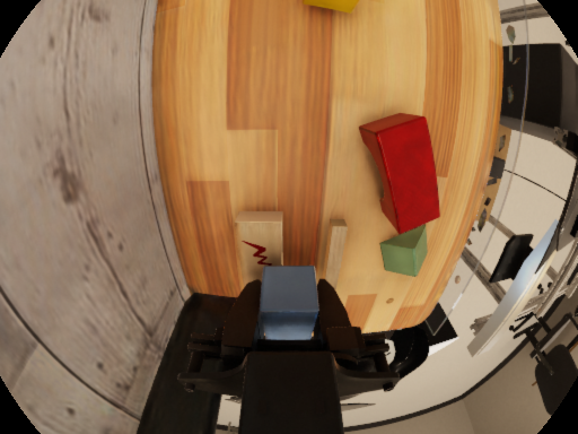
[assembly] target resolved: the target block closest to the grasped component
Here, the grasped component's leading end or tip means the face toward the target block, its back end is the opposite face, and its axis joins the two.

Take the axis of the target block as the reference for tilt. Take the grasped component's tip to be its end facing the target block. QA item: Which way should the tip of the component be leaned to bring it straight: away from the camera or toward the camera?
The tip should be leaned 14° away from the camera.

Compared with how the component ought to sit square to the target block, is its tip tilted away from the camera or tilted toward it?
Toward it

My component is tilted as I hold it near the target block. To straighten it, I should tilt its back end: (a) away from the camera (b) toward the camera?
b

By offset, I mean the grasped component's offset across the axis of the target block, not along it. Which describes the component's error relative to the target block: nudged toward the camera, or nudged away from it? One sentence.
It's nudged away from the camera.

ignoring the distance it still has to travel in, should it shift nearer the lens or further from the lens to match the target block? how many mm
nearer the lens, 14.0 mm

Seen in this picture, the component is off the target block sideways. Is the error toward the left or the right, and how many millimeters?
Toward the right, 19.4 mm

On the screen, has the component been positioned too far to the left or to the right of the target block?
It has been positioned too far to the right.

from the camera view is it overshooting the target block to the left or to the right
to the right
